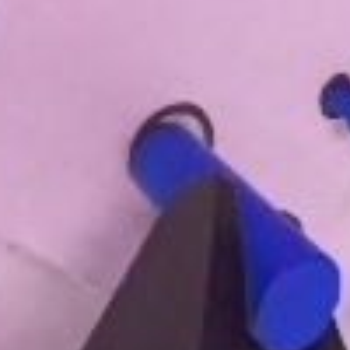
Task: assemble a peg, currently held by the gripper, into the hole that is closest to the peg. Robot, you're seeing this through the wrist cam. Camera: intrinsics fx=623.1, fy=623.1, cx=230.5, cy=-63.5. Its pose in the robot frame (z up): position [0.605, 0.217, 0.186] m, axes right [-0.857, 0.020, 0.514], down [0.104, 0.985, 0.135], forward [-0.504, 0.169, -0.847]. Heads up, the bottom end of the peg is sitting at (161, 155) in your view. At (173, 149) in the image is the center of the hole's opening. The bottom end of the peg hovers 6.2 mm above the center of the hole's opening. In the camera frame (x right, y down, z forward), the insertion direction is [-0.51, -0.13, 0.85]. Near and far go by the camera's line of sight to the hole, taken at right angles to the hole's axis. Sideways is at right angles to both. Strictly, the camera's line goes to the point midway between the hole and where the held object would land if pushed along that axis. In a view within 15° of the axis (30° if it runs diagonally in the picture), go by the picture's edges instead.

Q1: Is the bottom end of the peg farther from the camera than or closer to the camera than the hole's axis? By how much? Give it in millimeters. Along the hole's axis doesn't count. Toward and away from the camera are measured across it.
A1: 5.9 mm closer

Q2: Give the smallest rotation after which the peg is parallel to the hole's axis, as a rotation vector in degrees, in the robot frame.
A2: [2, 0, 0]

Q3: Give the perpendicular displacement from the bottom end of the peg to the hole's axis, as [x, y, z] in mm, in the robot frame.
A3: [-5.7, 3.1, 0.0]

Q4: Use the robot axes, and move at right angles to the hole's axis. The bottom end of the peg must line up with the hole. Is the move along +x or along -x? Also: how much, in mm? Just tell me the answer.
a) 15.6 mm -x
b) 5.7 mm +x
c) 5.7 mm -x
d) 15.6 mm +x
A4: c

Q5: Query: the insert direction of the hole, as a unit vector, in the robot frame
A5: [0.00, 0.00, -1.00]
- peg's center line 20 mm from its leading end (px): (205, 203)
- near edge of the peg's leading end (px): (139, 134)
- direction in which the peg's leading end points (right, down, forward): [-0.52, -0.16, 0.84]
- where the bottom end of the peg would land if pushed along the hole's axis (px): (149, 144)
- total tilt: 2 degrees
